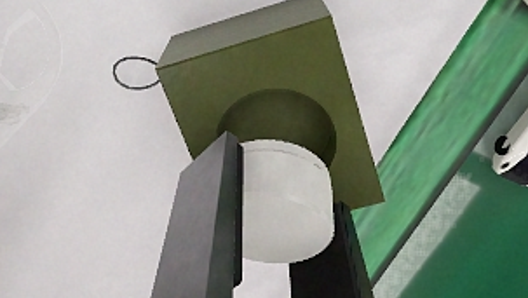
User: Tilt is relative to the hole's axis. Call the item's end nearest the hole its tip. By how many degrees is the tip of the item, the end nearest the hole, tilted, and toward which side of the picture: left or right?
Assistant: 6° to the right

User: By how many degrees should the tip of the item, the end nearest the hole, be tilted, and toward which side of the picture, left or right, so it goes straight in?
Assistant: 6° to the left

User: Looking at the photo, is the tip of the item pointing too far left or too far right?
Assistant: It's pointing too far right.

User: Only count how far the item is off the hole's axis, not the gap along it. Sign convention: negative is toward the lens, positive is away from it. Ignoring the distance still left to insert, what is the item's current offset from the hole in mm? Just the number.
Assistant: 6.0

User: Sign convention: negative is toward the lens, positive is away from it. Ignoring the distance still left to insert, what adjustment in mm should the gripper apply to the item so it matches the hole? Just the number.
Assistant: -6.0

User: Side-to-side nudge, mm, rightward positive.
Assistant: 2.5 mm

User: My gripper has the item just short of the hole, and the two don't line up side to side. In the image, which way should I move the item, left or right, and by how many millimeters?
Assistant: Right, 2.5 mm

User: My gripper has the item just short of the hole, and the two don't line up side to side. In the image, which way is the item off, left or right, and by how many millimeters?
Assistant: Left, 2.5 mm

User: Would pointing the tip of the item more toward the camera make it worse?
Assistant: Yes

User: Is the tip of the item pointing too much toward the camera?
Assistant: Yes

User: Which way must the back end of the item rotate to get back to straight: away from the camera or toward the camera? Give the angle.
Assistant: Toward the camera, 18°
